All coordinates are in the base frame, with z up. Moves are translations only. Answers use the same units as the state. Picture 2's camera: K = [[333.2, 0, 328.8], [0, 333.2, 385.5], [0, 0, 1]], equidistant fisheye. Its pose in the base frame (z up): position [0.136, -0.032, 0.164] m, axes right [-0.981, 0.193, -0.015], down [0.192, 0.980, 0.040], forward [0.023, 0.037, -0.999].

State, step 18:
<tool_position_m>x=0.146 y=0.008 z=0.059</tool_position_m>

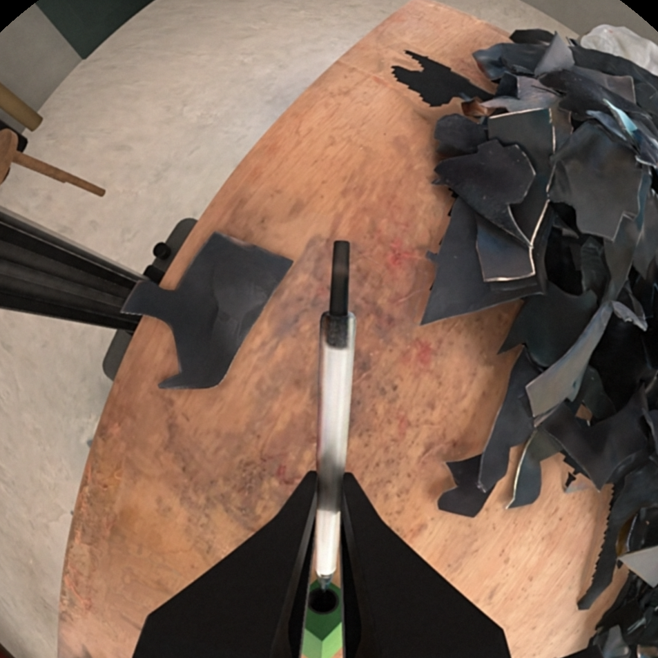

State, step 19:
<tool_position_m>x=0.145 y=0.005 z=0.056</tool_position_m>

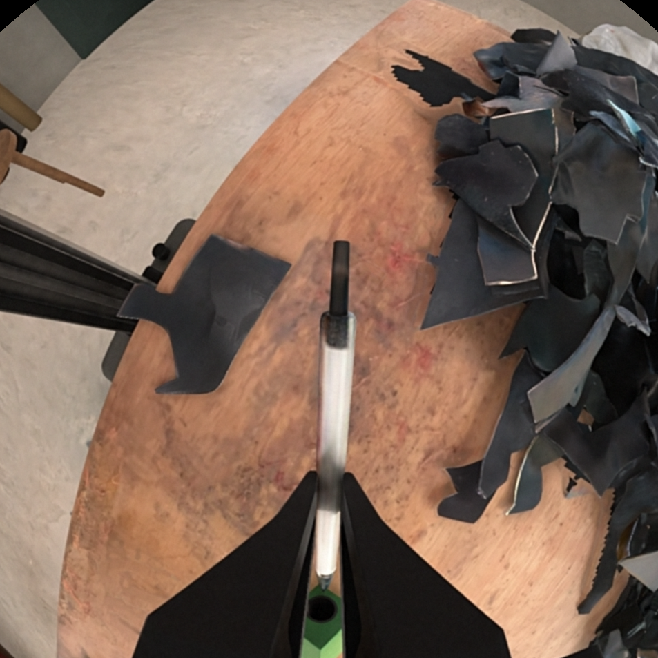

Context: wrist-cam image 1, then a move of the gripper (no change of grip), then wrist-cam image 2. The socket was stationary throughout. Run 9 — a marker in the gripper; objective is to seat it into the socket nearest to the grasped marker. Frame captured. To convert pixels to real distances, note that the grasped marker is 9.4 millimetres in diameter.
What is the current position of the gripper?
x=0.145 y=0.005 z=0.056
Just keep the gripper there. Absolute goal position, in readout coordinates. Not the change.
x=0.145 y=0.005 z=0.056
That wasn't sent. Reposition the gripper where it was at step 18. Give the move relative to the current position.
x=0.001 y=0.003 z=0.003
